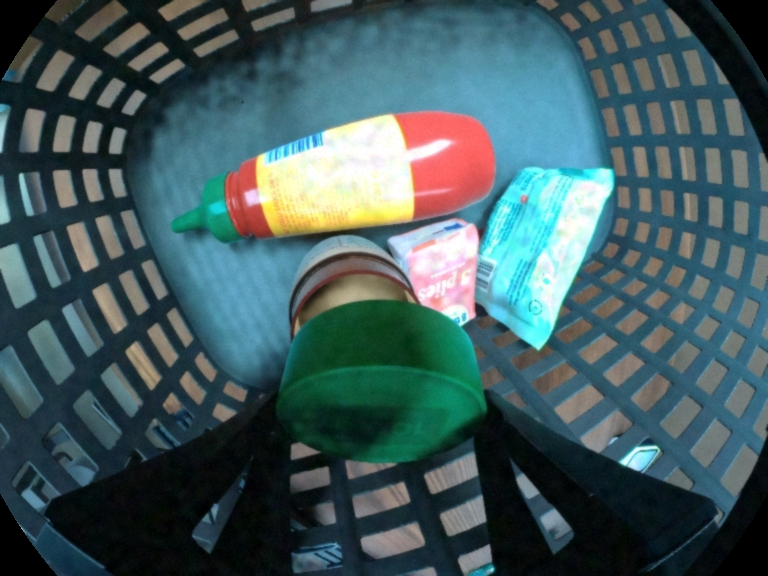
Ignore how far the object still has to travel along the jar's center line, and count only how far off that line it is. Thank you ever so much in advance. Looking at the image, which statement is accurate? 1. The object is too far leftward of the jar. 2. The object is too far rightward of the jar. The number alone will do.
2
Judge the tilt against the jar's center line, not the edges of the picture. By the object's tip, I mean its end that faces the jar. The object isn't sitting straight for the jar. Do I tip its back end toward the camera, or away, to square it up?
Toward
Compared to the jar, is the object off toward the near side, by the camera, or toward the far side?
Toward the far side, 3.5 mm.
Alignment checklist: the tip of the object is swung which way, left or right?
right
